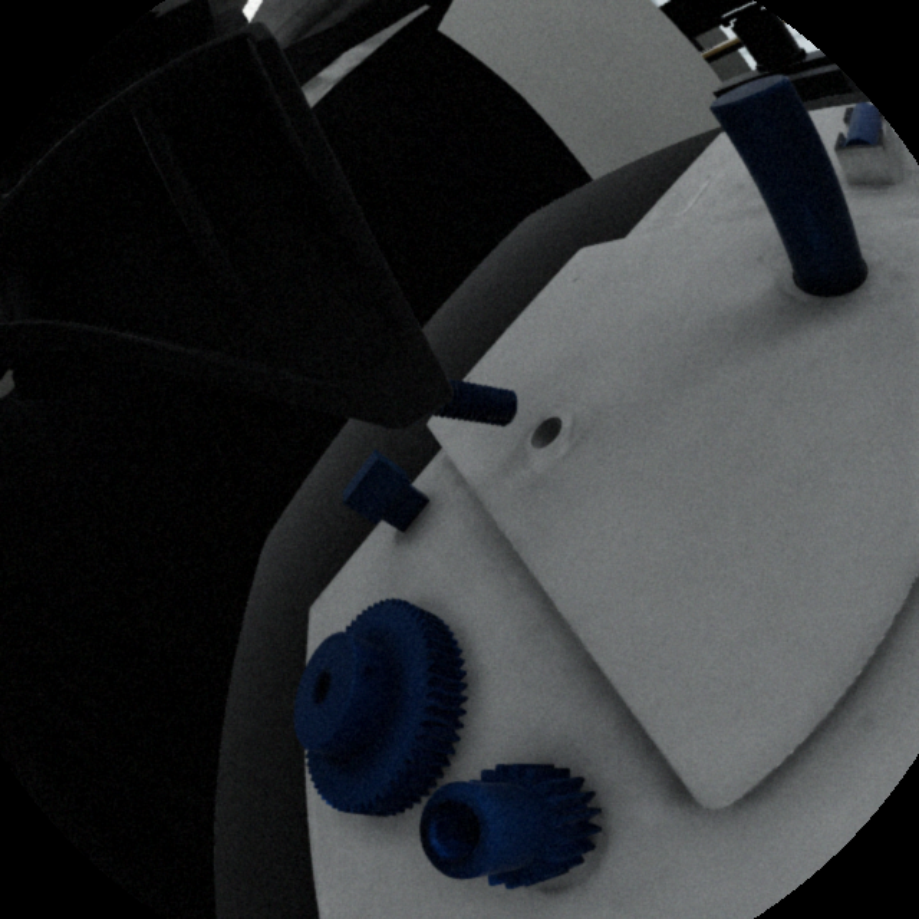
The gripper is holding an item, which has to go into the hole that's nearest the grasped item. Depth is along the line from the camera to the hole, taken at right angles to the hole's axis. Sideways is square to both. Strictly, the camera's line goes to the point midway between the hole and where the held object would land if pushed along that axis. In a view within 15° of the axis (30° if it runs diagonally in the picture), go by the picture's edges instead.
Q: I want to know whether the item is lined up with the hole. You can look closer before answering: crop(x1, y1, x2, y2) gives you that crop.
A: crop(420, 320, 580, 480)
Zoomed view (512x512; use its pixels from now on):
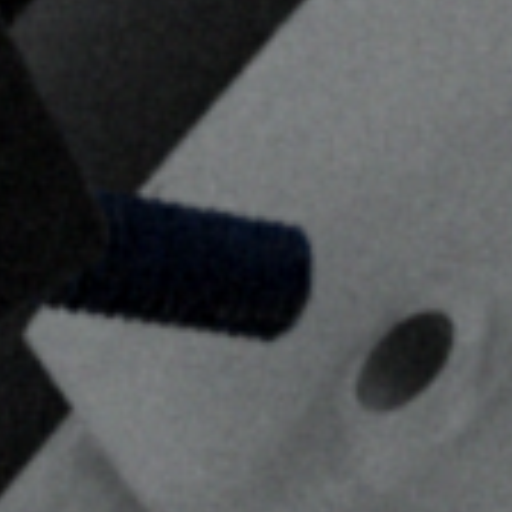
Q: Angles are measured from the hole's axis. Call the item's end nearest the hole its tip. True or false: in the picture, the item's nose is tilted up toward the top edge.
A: True
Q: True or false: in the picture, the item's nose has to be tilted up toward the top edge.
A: False
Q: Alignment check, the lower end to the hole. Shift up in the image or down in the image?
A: Up
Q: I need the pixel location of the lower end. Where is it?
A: (283, 283)
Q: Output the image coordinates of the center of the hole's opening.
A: (402, 360)
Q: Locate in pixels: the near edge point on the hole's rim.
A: (427, 383)
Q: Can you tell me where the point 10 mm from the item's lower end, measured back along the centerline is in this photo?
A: (150, 261)
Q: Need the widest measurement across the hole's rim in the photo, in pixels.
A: 122 px
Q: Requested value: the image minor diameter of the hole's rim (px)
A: 65 px
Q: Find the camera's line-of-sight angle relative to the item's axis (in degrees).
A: 61°
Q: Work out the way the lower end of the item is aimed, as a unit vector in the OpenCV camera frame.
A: [0.92, 0.09, 0.39]
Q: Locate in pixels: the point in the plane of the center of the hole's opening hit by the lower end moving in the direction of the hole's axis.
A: (382, 378)
